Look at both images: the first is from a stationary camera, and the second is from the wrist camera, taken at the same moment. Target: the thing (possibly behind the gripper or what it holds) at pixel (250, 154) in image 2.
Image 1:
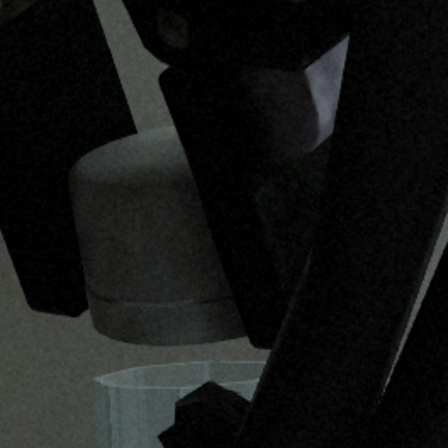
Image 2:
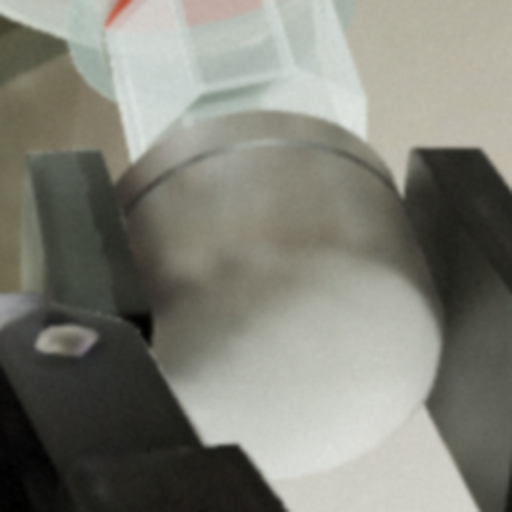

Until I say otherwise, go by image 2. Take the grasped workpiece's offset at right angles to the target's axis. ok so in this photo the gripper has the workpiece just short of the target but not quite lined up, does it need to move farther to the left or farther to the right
farther to the right

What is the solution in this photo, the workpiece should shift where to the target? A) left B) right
B

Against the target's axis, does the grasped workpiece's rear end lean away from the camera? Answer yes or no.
No

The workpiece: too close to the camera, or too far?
Too far

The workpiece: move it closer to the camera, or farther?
Closer
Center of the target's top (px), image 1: [195, 373]
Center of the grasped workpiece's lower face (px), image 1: [215, 303]
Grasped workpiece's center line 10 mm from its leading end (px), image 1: [202, 226]
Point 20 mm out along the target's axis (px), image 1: [186, 213]
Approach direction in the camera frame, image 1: [0.05, 0.99, 0.12]
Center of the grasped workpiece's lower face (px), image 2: [247, 235]
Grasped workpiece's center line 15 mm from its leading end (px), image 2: [275, 335]
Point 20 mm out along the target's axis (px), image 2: [294, 311]
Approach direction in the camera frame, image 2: [-0.13, -0.74, 0.66]
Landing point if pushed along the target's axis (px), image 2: [230, 170]
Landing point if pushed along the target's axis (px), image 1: [219, 371]

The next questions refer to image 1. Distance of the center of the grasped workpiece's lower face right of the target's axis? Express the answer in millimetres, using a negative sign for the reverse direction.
3
